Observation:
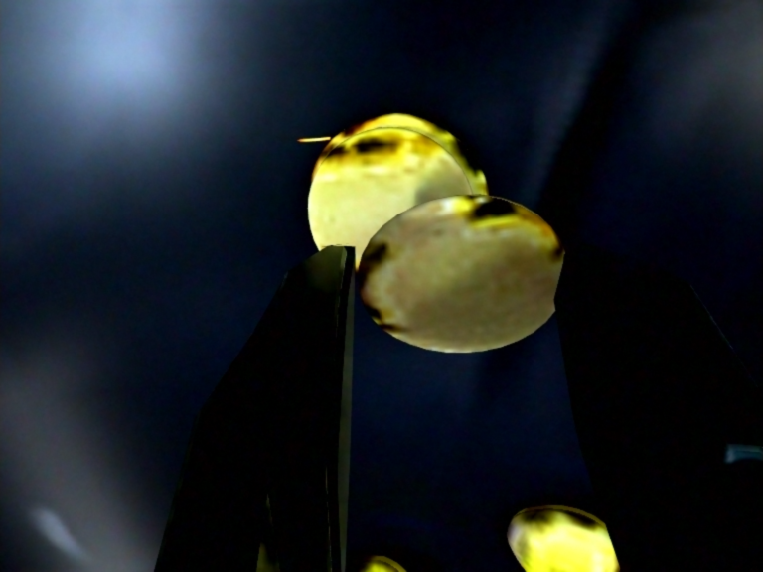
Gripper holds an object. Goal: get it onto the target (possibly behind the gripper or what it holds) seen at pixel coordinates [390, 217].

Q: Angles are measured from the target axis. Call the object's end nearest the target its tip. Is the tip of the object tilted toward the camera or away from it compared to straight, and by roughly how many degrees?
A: Toward the camera, 12°
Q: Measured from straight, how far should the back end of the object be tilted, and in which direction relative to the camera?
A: 12°, toward the camera
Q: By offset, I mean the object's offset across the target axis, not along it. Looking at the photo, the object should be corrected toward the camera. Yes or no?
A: No
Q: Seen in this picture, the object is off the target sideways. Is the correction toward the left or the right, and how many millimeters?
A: Toward the left, 14 mm
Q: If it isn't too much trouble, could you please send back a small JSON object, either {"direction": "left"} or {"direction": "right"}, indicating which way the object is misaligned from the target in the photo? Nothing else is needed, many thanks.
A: {"direction": "right"}
